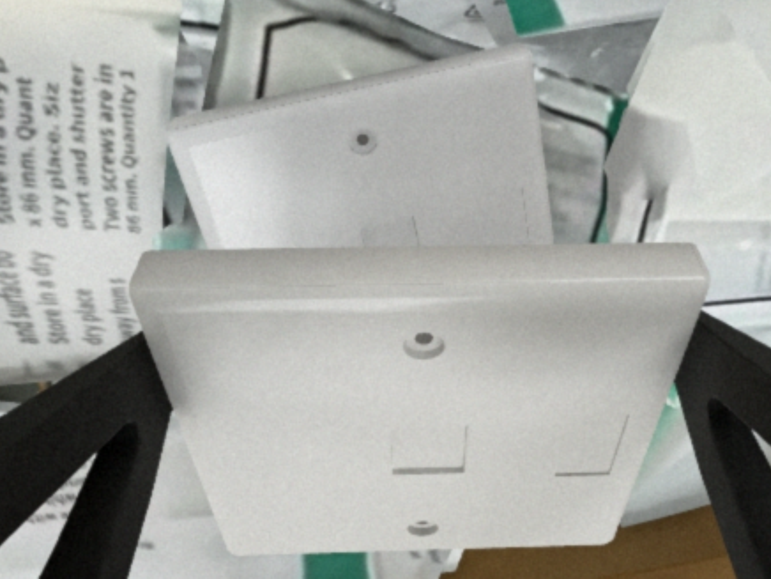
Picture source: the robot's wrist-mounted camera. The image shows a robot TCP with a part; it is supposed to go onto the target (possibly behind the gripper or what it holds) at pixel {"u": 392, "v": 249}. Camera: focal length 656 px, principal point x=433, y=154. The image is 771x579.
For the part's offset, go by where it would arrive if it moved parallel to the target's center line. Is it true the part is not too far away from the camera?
No

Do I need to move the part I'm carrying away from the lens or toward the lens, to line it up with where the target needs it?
I need to move it toward the lens.

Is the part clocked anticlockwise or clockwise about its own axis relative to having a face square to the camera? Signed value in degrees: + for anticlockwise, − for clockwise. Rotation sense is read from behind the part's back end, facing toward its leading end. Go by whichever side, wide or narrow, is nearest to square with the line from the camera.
-1

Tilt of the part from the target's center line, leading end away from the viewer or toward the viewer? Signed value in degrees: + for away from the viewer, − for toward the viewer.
-13

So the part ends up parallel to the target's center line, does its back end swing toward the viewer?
yes

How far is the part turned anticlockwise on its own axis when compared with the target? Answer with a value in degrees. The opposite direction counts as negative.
-10

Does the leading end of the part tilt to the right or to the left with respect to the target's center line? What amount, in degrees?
right, 9°

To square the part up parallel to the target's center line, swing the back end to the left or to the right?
right

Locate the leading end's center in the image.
x=422, y=407

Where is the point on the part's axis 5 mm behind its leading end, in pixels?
x=422, y=431

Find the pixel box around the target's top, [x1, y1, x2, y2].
[171, 54, 565, 414]

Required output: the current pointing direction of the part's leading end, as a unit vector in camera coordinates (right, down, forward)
[-0.03, -0.59, 0.80]

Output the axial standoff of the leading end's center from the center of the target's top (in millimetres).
47.4 mm

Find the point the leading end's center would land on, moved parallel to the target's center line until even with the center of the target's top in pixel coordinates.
x=395, y=276
